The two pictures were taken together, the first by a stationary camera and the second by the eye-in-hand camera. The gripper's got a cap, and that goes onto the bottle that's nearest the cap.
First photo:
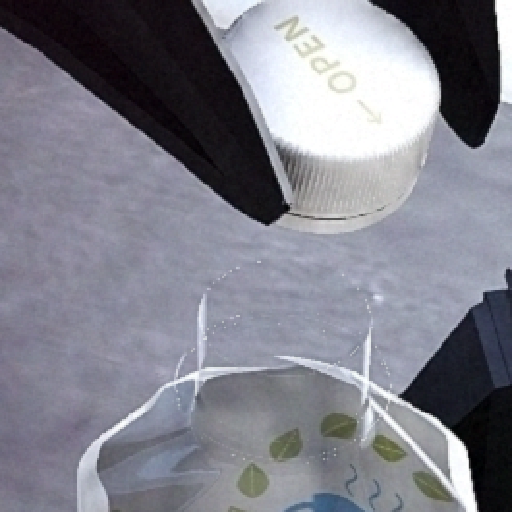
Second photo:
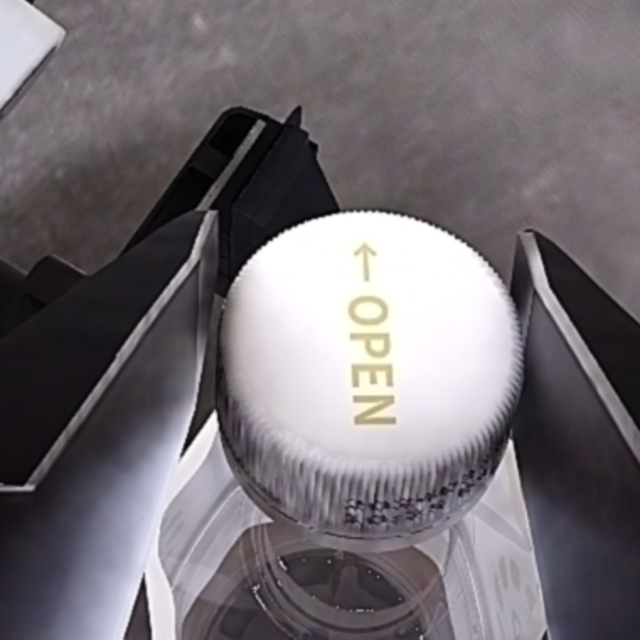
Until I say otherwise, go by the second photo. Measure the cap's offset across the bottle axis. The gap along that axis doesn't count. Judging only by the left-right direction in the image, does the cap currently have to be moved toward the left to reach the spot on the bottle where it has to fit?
No
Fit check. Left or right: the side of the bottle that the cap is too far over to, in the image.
Left
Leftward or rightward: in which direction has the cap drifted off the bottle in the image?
Leftward
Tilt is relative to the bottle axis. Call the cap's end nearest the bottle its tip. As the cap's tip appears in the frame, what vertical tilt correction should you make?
Tip tilted up
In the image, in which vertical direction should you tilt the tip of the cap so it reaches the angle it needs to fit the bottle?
Up
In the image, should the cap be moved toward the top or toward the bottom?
Bottom
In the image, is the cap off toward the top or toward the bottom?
Top
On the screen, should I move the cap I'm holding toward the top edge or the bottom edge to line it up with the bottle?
bottom
